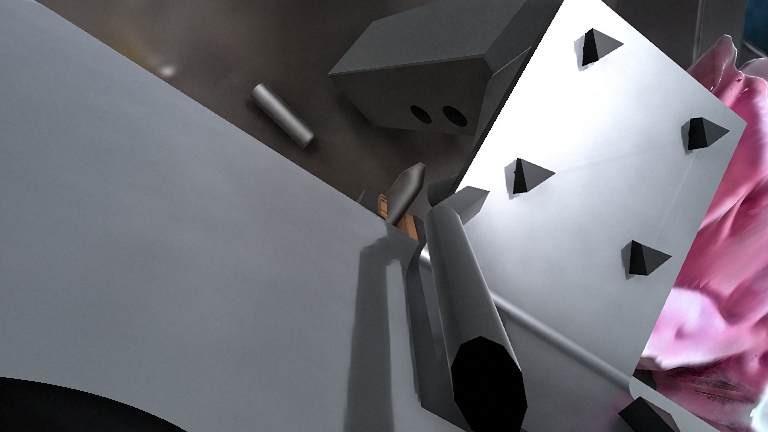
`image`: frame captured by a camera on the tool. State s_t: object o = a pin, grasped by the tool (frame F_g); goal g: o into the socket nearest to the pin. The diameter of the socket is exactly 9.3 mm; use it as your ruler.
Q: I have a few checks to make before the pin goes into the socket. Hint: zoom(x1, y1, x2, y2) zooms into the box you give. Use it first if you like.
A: zoom(320, 90, 510, 280)
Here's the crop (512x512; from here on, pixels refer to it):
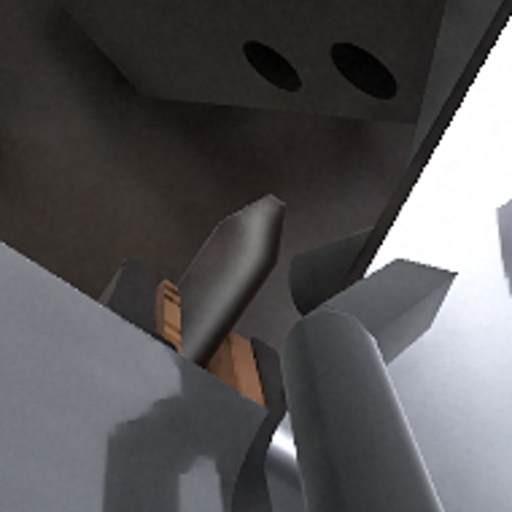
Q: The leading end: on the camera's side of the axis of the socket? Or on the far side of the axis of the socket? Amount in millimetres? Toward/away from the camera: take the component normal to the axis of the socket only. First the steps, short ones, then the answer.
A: Leading end at (277, 199), socket at (363, 71)
Gap along the axis ≈ 17.5 mm
Pushed straight in, it lands at (365, 86)
Its miss has a component of 10.7 px away from the camera
Scale that way ≈ 3.78 px/mm
Offset = 10.7 / 3.78 = 2.8 mm
Answer: Far side, 2.8 mm
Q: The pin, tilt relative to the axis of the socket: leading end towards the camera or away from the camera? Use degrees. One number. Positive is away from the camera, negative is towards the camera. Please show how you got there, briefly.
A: If it were straight, the pin would be seen about 72° from end-on
It's seen about 95° from end-on
Its tail end leans 95 - 72 = 23° away from the camera, so its leading end points towards the camera
Answer: -23
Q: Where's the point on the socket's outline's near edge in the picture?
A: (374, 56)
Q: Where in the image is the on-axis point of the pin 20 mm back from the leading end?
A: (182, 339)
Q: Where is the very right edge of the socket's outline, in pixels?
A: (395, 96)
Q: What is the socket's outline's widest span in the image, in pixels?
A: 81 px
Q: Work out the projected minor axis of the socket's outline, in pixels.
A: 36 px
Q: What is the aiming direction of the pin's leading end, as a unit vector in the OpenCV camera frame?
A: [0.54, -0.80, -0.24]
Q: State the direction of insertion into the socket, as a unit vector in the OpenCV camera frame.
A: [0.60, -0.78, 0.16]
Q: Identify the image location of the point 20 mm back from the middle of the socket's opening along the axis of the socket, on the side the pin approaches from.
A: (260, 204)
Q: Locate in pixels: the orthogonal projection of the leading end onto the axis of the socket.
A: (274, 187)
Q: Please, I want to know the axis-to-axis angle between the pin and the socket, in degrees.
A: 23 degrees
